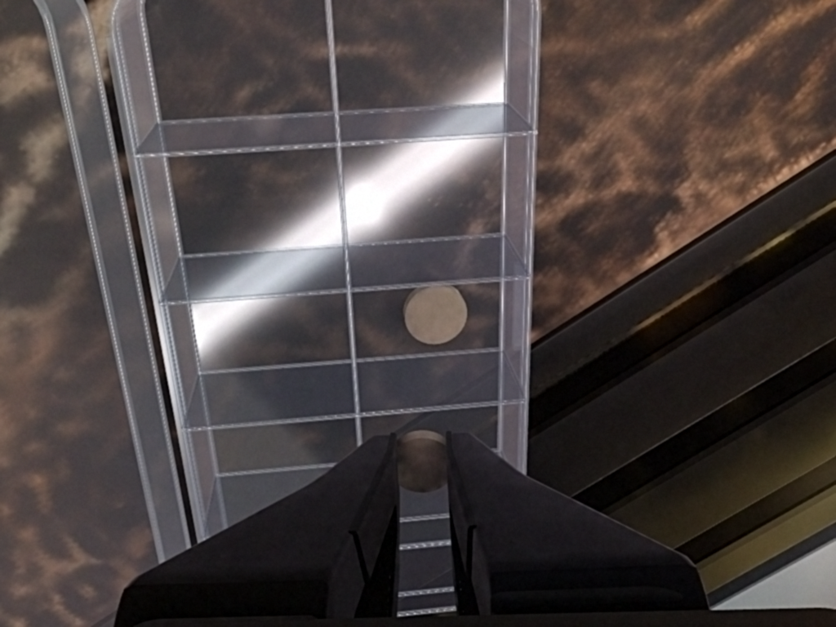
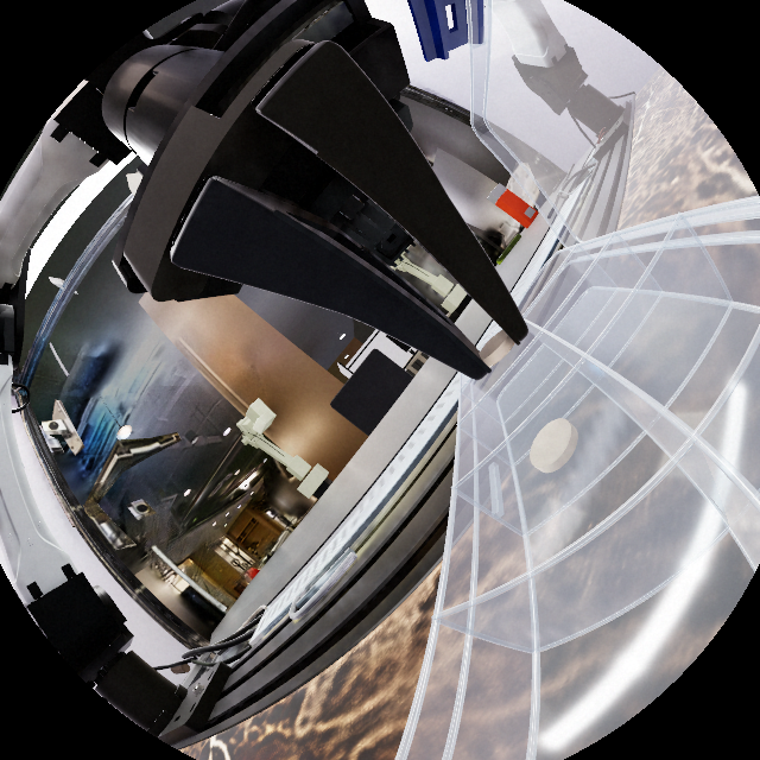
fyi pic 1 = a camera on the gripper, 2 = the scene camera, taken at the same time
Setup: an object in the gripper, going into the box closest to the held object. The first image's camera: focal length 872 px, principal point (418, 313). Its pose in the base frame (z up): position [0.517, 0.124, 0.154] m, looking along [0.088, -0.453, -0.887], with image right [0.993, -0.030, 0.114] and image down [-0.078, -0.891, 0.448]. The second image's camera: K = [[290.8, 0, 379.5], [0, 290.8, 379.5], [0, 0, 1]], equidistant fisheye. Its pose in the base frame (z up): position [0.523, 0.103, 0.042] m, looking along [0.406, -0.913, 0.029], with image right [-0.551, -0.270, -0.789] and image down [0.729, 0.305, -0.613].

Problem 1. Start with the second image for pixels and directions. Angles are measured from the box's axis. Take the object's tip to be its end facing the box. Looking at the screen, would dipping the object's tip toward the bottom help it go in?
No

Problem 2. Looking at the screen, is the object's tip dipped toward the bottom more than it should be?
Yes

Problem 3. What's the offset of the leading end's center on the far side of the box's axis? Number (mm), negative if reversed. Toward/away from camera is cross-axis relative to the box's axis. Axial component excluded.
-4.0

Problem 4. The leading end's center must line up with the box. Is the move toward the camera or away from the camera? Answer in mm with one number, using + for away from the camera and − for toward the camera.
4.0

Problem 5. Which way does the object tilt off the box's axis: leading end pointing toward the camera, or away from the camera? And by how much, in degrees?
Away, 2°

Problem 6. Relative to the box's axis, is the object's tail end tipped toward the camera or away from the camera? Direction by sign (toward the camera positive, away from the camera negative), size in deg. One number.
2

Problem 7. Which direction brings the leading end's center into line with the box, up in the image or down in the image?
Down

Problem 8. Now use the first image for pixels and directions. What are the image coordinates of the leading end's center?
(422, 453)

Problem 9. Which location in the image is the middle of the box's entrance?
(444, 463)

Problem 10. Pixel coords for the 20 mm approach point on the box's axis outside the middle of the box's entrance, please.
(460, 535)

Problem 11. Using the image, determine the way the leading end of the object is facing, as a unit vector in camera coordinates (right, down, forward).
[-0.01, -0.44, 0.90]

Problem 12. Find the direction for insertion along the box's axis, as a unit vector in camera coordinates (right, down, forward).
[-0.11, -0.45, 0.89]

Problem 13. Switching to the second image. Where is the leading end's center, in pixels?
(502, 354)

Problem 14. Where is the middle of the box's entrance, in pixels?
(494, 366)

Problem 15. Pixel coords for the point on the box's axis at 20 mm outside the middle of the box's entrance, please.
(437, 319)

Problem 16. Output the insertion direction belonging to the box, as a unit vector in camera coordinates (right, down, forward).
[0.79, 0.61, -0.03]

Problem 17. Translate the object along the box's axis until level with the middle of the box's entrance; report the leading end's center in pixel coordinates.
(506, 357)

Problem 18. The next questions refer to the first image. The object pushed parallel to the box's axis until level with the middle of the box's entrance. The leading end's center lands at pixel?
(421, 450)

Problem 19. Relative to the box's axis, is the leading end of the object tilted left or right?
Right

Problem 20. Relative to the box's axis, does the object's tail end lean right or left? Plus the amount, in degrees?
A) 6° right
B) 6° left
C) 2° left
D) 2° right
B

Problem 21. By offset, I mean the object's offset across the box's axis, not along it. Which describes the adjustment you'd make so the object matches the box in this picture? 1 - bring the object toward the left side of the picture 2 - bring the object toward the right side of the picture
2
